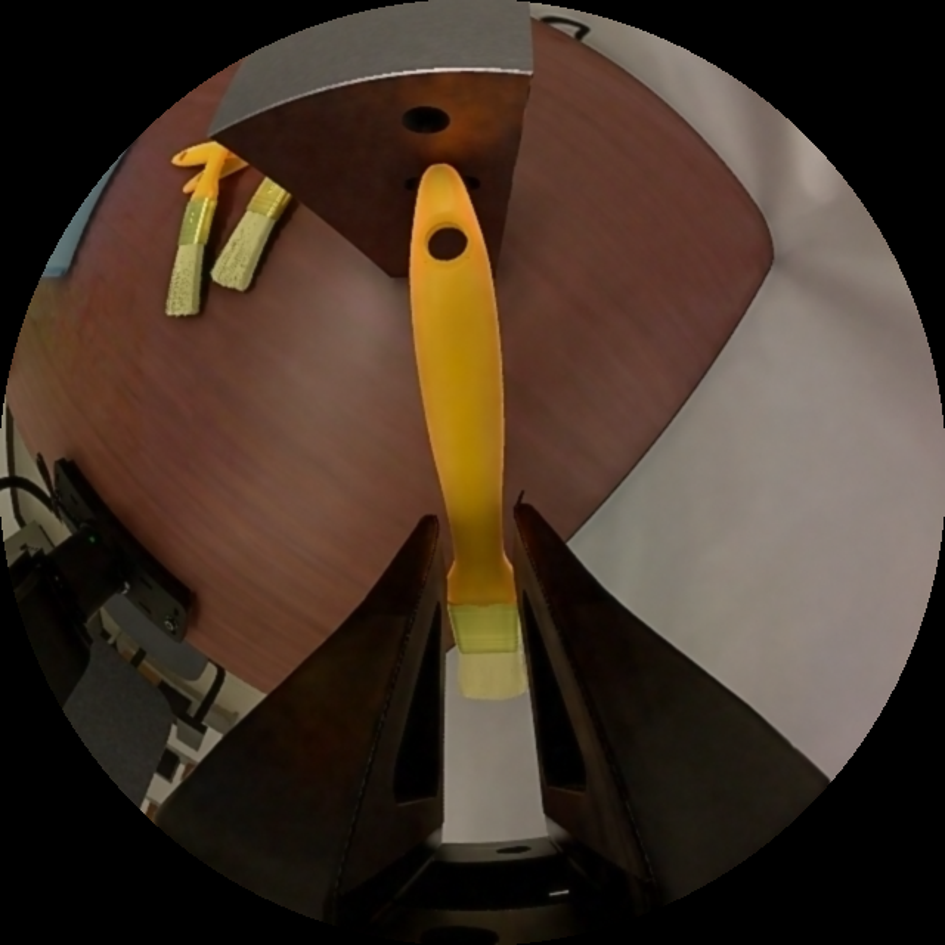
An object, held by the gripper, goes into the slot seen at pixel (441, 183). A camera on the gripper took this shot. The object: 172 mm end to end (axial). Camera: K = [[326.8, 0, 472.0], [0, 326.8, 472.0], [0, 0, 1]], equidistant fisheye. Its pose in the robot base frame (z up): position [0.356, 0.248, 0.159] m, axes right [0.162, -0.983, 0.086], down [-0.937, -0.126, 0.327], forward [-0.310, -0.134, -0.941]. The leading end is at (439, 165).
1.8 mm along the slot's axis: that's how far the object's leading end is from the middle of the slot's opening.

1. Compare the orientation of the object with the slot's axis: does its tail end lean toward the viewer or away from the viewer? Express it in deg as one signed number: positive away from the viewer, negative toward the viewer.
7
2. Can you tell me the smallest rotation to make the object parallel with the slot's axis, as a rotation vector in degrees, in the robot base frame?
[-1, 8, -9]
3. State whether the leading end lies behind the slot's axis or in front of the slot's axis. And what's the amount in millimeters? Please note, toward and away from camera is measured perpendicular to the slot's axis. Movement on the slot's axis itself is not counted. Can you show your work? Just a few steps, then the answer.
Leading end at (439, 165), slot at (441, 183)
Gap along the axis ≈ 1.8 mm
Pushed straight in, it lands at (439, 158)
Its miss has a component of 24.9 px toward the viewer
Scale that way ≈ 2.37 px/mm
Offset = 24.9 / 2.37 = 10.5 mm
Final answer: in front, 10.5 mm
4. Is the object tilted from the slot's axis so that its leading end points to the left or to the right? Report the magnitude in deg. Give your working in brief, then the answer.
Leading end at (439, 165)
50 mm back along its center line: (463, 407)
If it were straight, that would be at (423, 416)
The difference has a component of 42.0 px to the right
At about 5.26 px/mm, that's 42.0 / 5.26 = 8.0 mm
Its tail end leans asin(8.0 / 50) = 9° that way, so its leading end points to the left
Final answer: left, 9 degrees
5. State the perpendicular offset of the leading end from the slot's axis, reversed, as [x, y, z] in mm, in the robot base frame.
[0.0, -0.3, -10.5]
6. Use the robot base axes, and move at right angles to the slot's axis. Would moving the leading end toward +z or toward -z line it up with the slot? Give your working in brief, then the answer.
Move to the right ≈ 0.8 mm, along [0.11, -0.99, -0.05]
Move away from the viewer ≈ 10.5 mm, along [-0.01, 0.05, -1.00]
z: 0.8 × -0.05 + 10.5 × -1.0 = -10.5 mm
Final answer: -z
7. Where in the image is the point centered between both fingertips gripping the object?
(477, 527)
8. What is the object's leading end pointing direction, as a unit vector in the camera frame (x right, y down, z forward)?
[-0.09, -0.88, -0.46]
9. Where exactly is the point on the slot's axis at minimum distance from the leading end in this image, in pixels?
(440, 190)
